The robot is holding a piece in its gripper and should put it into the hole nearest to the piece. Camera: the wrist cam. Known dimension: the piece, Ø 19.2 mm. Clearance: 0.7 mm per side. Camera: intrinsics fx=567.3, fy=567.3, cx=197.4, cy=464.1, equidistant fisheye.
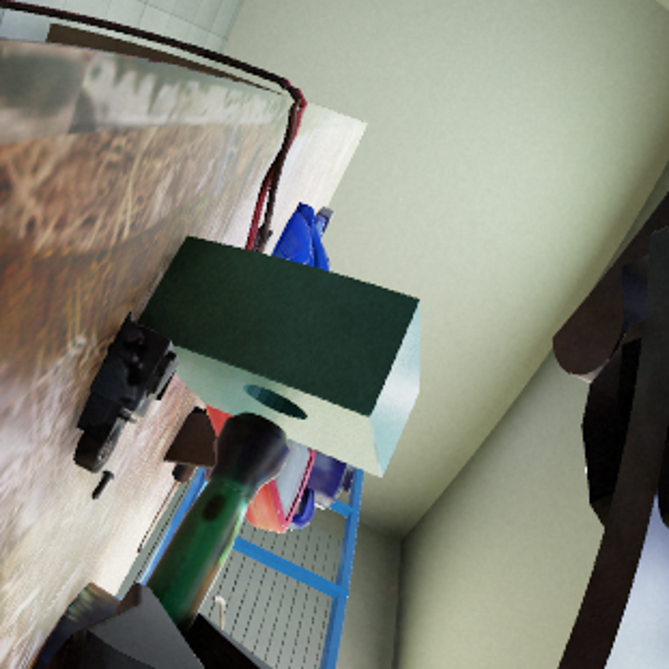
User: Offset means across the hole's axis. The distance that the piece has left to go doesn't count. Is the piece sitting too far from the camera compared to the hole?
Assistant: No
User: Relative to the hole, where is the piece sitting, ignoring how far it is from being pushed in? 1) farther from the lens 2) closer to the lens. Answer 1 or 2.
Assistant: 2
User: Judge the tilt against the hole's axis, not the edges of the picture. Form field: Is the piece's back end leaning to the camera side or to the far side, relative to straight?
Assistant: The back end leans 6° to the camera side.
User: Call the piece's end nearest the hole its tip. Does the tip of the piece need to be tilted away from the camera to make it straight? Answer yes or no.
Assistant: no
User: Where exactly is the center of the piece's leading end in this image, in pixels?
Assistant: (264, 425)
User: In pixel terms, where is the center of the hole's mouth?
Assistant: (275, 402)
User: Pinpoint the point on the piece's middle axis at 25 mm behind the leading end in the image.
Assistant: (220, 508)
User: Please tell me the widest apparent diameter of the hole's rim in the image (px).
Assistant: 72
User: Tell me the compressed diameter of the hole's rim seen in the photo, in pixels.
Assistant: 17
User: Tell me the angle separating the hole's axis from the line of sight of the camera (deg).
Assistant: 77
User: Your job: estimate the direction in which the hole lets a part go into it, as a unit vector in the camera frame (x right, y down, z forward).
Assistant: [0.45, -0.89, 0.07]
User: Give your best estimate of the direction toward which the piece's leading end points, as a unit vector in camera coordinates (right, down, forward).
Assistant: [0.47, -0.87, 0.17]
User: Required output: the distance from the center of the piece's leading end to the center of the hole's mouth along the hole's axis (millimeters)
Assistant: 10.1
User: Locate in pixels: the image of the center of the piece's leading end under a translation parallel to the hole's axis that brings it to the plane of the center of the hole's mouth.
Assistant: (280, 391)
